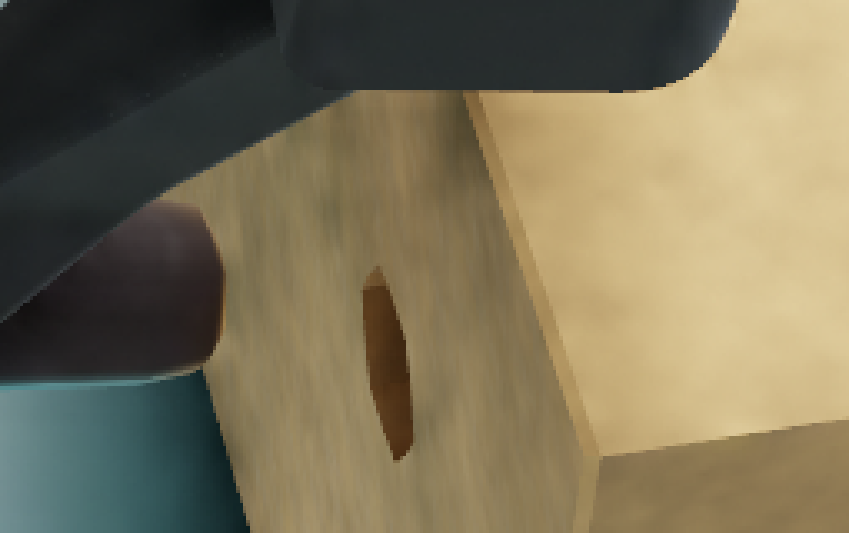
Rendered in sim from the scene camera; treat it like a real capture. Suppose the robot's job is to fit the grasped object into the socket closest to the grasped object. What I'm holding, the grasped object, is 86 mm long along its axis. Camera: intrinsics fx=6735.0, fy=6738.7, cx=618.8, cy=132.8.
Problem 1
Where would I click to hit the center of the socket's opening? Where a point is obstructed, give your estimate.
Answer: (387, 364)
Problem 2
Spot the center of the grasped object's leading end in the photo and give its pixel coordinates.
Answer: (212, 289)
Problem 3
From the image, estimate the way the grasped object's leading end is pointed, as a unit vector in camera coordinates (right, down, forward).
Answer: [0.95, -0.03, 0.32]
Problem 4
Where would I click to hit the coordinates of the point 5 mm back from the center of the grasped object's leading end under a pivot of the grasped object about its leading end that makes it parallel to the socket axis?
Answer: (120, 303)
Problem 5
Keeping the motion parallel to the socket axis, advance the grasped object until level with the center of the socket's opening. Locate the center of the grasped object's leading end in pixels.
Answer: (361, 266)
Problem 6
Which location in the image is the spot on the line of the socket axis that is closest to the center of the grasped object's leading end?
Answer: (237, 387)
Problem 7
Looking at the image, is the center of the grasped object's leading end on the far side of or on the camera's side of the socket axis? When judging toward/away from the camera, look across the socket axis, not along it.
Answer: far side
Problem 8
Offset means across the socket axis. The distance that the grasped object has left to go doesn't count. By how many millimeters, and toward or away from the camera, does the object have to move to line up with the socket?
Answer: 2.9 mm toward the camera.
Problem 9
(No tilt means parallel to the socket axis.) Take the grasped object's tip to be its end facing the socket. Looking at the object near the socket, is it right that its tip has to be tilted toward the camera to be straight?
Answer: Yes
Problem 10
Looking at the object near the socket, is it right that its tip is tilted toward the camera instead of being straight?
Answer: No
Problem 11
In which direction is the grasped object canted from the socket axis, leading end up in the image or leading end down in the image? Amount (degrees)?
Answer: down, 6°
